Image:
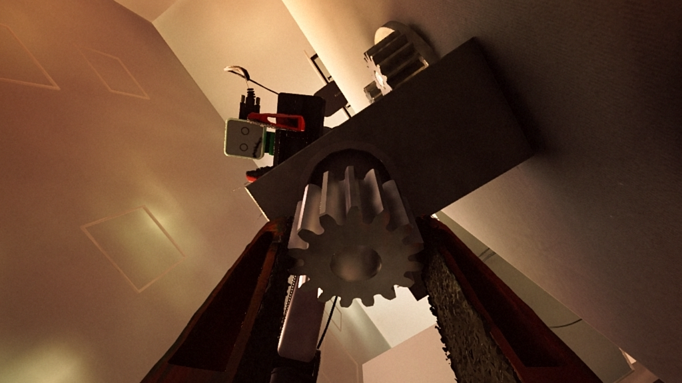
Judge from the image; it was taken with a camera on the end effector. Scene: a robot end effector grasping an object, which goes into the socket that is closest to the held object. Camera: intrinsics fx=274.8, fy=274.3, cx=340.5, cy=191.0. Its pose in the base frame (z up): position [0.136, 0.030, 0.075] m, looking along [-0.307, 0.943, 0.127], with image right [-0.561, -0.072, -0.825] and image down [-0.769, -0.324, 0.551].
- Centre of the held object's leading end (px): (352, 215)
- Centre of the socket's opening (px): (350, 193)
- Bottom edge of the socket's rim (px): (350, 235)
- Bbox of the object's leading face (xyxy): [297, 165, 407, 255]
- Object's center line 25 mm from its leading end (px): (355, 263)
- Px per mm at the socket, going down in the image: 1.9
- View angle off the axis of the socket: 11 deg
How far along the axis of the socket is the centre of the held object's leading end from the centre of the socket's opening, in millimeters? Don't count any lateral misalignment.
Unclear from nearly end-on: about 38 to 53 mm. A side view would settle it.
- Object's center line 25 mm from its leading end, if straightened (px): (353, 238)
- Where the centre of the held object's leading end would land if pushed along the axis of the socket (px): (351, 194)
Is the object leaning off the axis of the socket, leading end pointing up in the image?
Yes
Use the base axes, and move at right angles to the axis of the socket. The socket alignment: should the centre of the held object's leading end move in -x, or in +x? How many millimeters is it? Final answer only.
+x, 1 mm
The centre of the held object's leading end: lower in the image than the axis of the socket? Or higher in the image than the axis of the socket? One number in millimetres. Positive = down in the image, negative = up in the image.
+1
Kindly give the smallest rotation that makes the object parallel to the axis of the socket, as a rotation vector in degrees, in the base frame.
[10, 2, 18]
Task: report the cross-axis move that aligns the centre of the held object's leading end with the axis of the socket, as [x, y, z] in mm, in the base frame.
[0.8, 0.1, 0.0]
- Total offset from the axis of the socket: 1 mm
